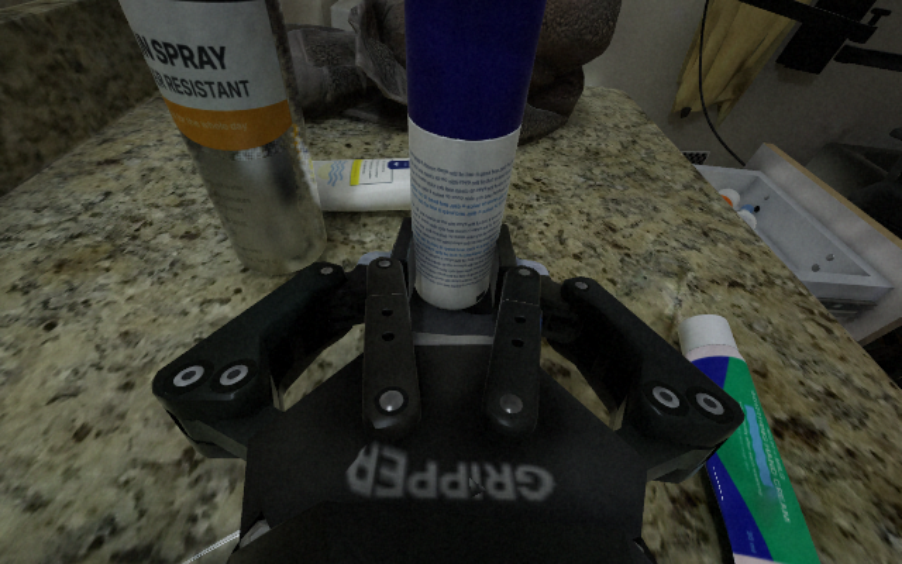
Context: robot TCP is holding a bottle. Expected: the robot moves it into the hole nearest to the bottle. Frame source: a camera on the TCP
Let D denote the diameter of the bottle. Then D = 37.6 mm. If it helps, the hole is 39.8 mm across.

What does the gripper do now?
Tilt the bottle's rear end 3 degrees to the right, pivoting on its lower end. Shift the bottle 13 mm to the right and 4 mm away from the viewer. Then guide it straight in.
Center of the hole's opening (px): [476, 283]
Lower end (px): [451, 283]
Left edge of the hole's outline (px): [439, 276]
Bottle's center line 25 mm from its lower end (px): [454, 246]
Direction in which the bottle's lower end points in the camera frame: [-0.06, 0.67, 0.74]
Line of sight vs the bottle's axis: 42 degrees
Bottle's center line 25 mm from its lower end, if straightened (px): [457, 246]
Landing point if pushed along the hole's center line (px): [450, 284]
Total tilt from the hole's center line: 3 degrees
